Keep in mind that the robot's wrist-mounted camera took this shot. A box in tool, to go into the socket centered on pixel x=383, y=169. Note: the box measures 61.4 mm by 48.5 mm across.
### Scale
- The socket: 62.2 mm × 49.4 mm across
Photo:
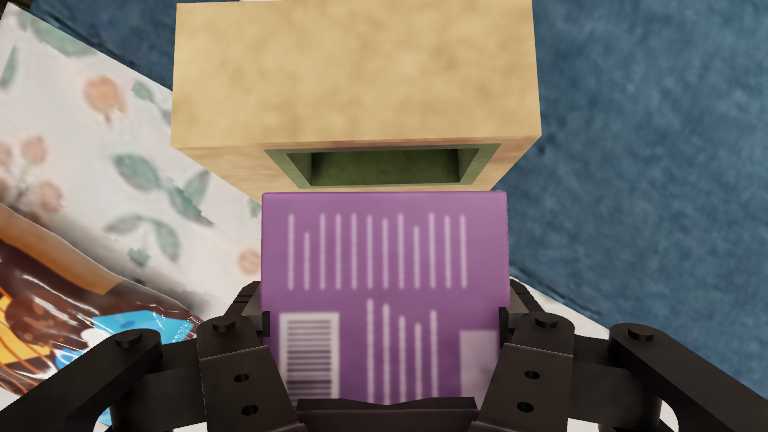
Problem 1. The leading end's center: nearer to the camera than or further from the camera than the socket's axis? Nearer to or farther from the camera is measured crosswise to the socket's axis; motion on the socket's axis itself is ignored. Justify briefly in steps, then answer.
Leading end at [382, 202], socket at [383, 169]
Gap along the axis ≈ 18.1 mm
Pushed straight in, it lands at [381, 144]
Its miss has a component of 25.6 px nearer to the camera
Scale that way ≈ 0.81 px/mm
Offset = 25.6 / 0.81 = 31.6 mm
=> Nearer
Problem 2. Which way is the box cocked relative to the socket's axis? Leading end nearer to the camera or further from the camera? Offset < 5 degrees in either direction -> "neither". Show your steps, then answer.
If it were straight, the box would be seen about 80° from end-on
It's seen about 83° from end-on
Its tail end leans 83 - 80 = 3° further from the camera, so its leading end points nearer to the camera
=> neither
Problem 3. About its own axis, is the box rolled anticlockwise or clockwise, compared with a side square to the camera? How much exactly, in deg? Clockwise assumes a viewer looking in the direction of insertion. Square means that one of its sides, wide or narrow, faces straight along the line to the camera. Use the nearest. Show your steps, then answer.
Across its leading end, its midline runs from [279, 203] to [485, 201]
Square to the camera, that would run from [280, 203] to [485, 201]
So it's rolled about 1° clockwise
=> 1 degree clockwise
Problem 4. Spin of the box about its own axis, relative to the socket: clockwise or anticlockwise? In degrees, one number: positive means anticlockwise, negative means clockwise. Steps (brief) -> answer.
Across its leading end, its midline runs from [279, 203] to [485, 201]
Matched to the socket, that would run from [280, 203] to [486, 201]
So it's rolled about 2° clockwise
=> -2
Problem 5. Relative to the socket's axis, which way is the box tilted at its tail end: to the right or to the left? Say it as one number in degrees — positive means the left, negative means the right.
+1
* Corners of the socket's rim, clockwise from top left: [285, 153], [480, 148], [459, 182], [311, 186]
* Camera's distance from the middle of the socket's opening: 17.9 cm
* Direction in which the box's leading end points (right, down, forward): [-0.01, -1.00, 0.09]
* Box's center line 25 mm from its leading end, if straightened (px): [384, 286]
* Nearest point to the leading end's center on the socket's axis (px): [384, 218]
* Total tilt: 4 degrees
